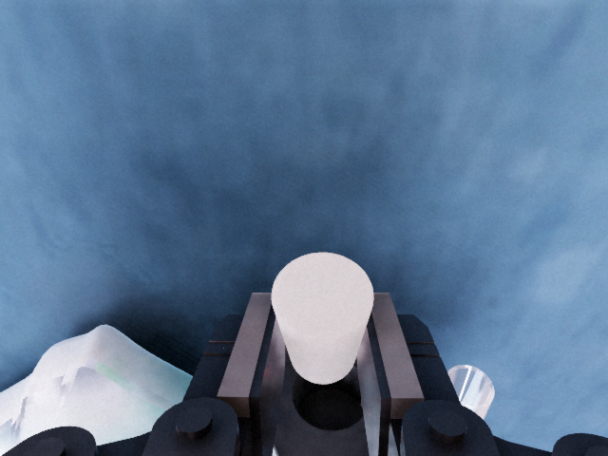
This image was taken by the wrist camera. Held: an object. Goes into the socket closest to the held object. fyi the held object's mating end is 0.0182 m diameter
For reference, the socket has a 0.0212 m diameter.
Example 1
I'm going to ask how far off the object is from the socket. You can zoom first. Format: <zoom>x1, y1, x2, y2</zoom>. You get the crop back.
<zoom>170, 186, 440, 456</zoom>
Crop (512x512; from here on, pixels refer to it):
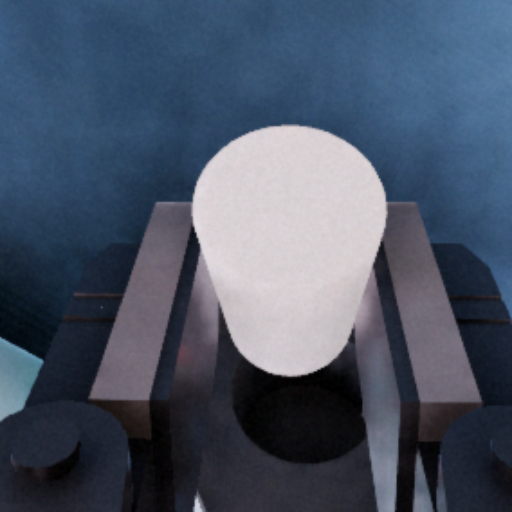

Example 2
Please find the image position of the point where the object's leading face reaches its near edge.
(289, 378)

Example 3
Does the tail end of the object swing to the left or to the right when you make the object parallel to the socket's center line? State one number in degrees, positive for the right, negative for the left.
-0.3

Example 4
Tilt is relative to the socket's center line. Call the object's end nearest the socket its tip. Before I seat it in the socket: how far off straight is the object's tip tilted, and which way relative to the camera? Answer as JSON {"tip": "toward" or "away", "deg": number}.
{"tip": "away", "deg": 10.3}

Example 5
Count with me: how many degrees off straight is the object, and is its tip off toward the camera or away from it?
10.3 degrees, away from the camera.

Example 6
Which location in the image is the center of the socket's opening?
(305, 390)

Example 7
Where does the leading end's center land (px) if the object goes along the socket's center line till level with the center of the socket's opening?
(290, 401)

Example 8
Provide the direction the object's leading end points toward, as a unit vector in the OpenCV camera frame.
[0.04, 0.65, 0.76]

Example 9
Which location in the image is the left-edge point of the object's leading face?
(227, 315)

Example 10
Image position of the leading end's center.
(289, 315)

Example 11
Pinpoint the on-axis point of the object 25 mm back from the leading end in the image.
(289, 212)

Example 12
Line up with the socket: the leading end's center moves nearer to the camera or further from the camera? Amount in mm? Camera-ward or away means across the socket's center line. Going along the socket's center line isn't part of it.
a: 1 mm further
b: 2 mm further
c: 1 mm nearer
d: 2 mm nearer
b

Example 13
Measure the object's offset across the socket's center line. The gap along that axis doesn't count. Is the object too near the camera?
Yes

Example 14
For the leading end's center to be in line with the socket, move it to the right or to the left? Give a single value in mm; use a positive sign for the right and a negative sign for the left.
2

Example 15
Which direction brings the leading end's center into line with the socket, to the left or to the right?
Right

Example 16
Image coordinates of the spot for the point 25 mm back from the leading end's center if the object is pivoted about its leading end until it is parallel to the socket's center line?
(288, 177)

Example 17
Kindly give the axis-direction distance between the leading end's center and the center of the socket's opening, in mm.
20 mm
